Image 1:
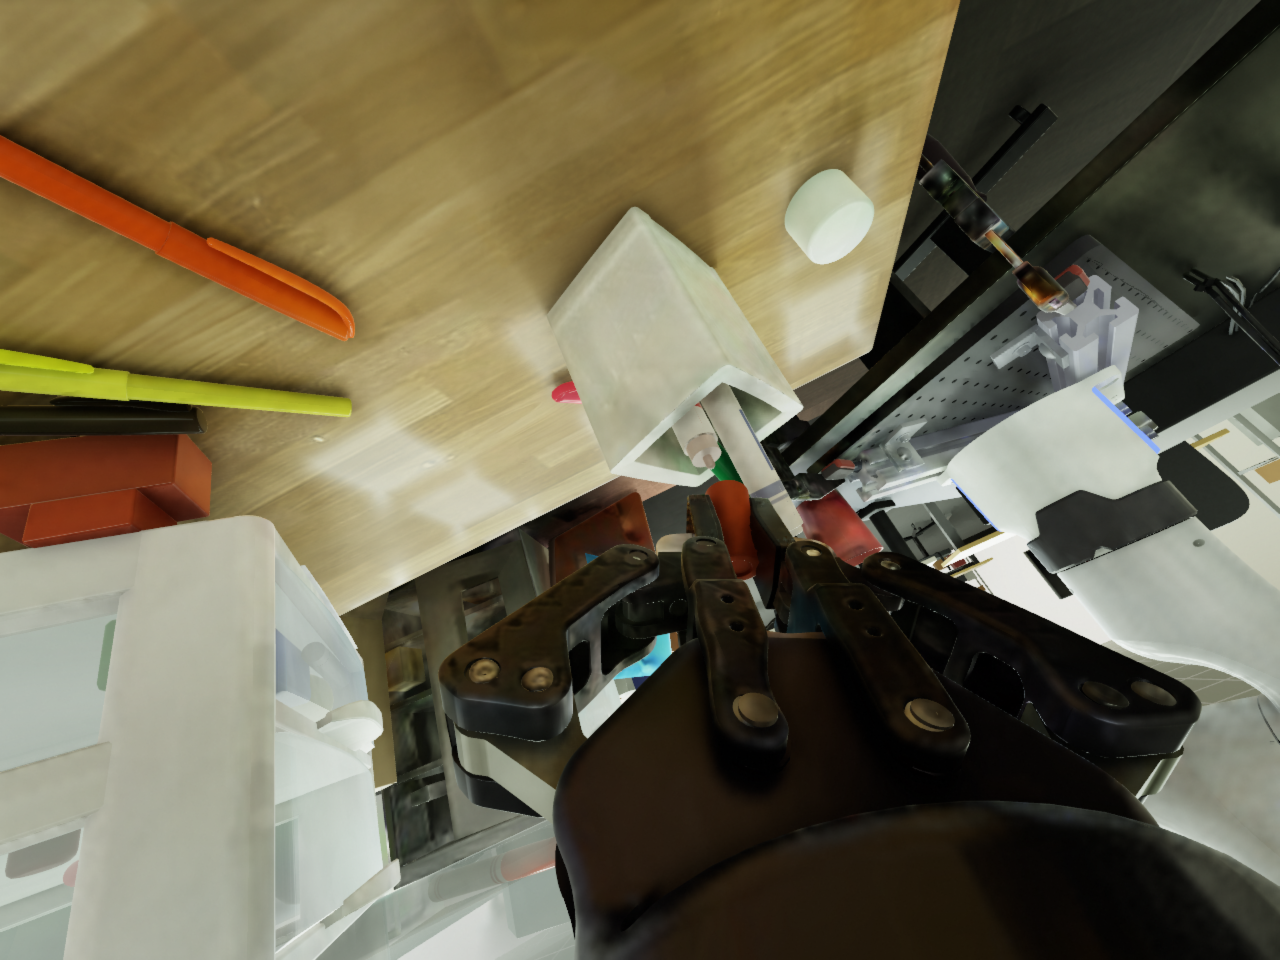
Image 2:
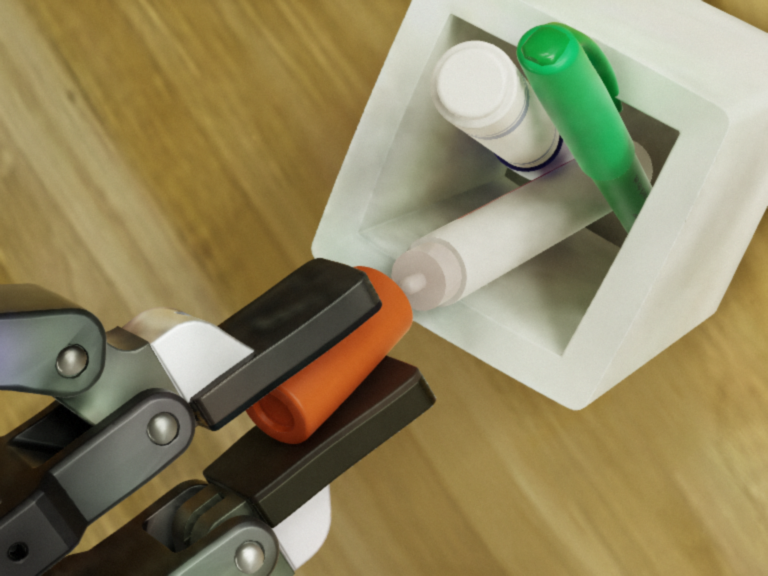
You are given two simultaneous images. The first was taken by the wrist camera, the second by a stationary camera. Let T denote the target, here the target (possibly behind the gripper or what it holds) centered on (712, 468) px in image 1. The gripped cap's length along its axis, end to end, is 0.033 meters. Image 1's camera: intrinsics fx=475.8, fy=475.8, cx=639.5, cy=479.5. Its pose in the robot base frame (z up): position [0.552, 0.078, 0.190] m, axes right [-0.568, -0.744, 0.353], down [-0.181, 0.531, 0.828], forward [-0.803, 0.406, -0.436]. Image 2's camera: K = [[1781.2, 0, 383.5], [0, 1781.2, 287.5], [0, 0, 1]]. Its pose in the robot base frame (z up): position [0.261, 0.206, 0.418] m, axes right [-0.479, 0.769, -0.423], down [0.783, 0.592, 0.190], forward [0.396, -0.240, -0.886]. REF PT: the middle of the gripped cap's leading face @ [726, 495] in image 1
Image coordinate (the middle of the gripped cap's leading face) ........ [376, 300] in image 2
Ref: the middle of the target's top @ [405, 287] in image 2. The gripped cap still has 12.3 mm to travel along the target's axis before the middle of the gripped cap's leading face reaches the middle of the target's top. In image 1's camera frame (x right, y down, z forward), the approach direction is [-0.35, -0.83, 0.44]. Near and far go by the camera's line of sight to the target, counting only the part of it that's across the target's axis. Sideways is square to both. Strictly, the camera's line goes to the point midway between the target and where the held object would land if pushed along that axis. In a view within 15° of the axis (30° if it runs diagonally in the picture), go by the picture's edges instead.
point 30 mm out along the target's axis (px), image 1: [748, 538]
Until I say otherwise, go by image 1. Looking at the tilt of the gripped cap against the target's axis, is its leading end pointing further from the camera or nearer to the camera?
further
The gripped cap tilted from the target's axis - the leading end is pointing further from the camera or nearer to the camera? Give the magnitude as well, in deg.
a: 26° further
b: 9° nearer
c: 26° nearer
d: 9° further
a
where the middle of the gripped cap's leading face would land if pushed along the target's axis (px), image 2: [404, 287]
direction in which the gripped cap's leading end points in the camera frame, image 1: [0.02, -0.68, 0.73]
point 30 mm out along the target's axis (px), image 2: [334, 319]
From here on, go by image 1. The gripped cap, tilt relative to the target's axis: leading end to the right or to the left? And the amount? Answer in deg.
12° right
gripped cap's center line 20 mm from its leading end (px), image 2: [315, 367]
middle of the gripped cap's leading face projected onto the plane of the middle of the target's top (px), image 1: [712, 467]
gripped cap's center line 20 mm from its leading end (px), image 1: [733, 537]
